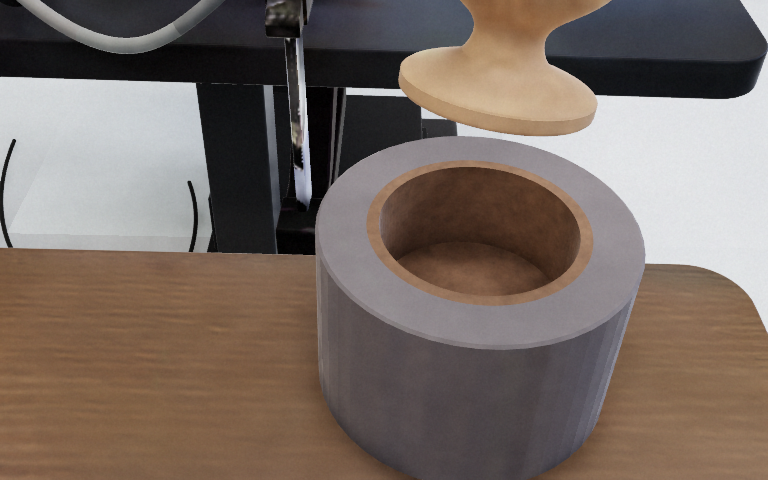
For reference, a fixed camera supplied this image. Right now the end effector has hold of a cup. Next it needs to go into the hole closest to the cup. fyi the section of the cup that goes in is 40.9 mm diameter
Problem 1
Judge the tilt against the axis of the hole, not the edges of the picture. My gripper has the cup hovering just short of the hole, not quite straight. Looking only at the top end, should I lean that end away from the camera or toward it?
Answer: Toward the camera.

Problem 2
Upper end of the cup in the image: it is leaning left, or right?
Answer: right

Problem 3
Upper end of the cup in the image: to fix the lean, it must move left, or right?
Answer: left

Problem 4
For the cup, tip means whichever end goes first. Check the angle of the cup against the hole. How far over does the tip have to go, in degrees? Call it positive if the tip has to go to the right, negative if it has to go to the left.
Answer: +5°
